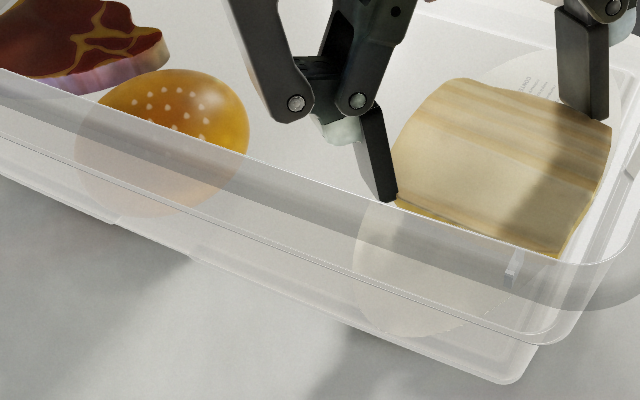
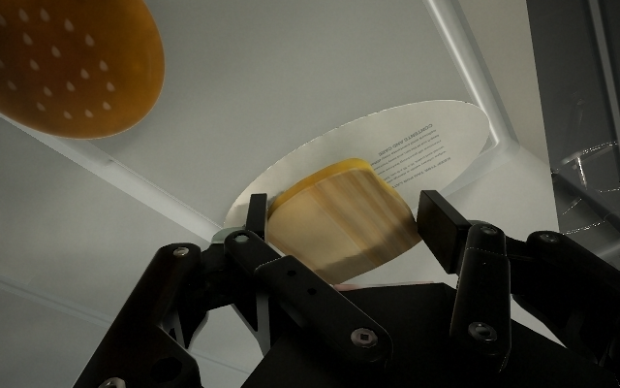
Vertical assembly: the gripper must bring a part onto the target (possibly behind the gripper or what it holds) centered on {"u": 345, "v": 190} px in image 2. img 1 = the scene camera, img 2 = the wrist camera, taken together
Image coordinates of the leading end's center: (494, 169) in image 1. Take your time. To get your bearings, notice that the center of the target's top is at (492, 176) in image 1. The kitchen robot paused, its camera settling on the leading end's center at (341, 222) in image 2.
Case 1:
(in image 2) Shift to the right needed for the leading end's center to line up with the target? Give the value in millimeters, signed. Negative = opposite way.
5.5
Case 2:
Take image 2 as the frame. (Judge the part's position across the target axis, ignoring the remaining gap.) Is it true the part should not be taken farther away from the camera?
Yes
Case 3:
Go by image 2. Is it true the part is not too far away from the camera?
No
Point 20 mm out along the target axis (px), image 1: (495, 141)
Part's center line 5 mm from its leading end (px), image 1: (494, 160)
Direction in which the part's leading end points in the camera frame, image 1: [0.13, 0.57, 0.81]
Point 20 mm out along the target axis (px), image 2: (352, 218)
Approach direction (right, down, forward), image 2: [-0.08, -0.66, 0.75]
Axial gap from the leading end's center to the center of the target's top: 15.0 mm
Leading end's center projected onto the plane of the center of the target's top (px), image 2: (337, 201)
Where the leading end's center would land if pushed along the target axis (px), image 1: (492, 194)
